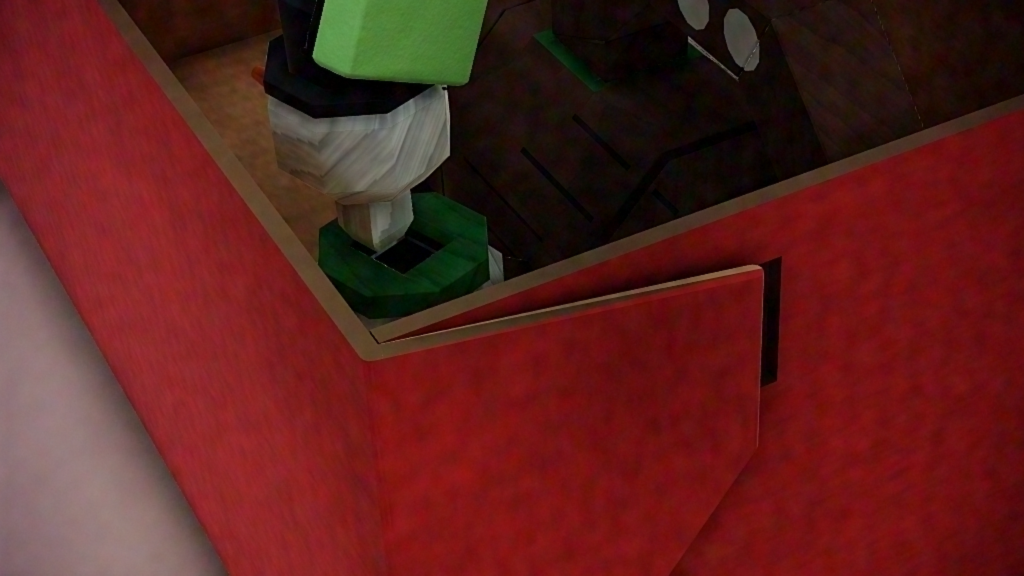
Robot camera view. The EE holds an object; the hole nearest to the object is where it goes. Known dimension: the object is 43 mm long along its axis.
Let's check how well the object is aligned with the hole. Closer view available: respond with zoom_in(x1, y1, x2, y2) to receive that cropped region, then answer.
zoom_in(240, 60, 540, 360)
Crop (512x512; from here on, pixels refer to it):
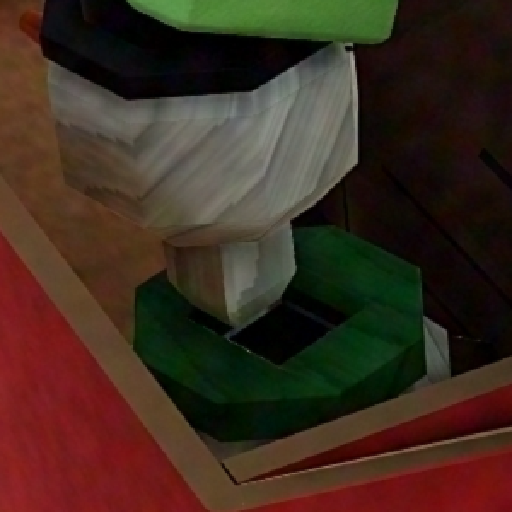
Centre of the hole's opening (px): (277, 310)
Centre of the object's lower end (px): (236, 302)
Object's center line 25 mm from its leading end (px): (201, 57)
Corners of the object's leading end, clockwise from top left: (181, 306), (237, 269), (291, 298), (234, 336)
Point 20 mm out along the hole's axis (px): (256, 117)
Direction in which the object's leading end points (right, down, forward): [0.07, 0.78, 0.62]
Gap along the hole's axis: 2.7 mm
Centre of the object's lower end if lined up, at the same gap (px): (274, 285)
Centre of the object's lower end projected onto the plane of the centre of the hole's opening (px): (239, 327)

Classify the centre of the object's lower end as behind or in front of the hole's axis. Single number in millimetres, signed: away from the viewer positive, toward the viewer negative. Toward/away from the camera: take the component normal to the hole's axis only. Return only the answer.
-1.9

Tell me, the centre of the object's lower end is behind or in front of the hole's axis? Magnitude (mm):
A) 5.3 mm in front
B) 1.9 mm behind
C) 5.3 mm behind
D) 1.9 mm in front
D

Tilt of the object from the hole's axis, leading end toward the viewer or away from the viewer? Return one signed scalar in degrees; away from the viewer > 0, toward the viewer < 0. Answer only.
0

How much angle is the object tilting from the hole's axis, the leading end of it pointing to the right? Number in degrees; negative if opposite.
1

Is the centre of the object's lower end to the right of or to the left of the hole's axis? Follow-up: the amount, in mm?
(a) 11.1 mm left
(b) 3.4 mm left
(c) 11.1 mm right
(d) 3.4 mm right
b
